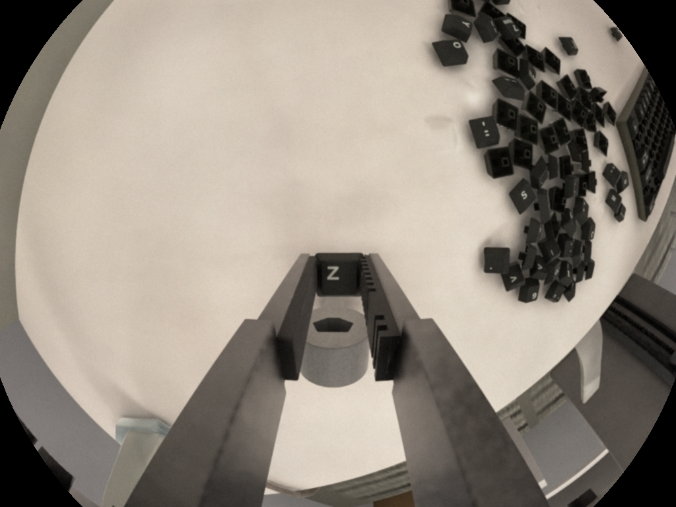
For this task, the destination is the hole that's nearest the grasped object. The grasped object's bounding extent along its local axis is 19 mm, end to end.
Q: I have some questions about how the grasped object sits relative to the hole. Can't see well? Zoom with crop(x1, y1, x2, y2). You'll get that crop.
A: crop(260, 210, 430, 380)
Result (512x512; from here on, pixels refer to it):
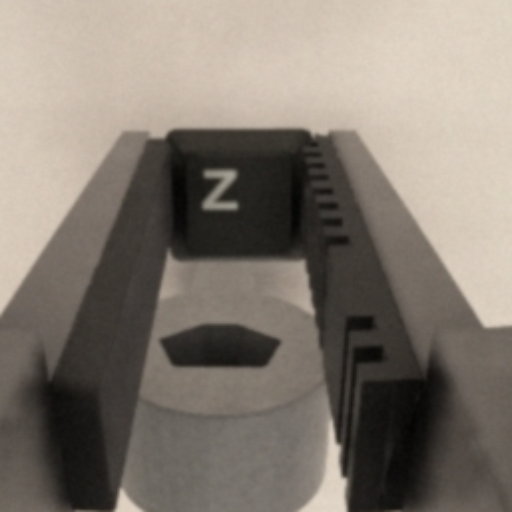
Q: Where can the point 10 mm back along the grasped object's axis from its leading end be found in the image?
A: (239, 196)
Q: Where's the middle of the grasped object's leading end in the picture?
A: (239, 266)
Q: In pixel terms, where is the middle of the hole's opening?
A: (220, 344)
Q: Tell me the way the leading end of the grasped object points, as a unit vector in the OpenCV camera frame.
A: [0.01, 0.96, 0.29]
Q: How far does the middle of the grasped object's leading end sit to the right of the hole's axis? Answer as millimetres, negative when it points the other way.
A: 2.8
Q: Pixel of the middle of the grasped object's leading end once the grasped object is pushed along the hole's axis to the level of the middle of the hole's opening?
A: (238, 382)
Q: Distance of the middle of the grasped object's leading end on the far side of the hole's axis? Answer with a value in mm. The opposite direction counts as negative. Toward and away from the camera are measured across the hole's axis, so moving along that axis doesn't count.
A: -10.0
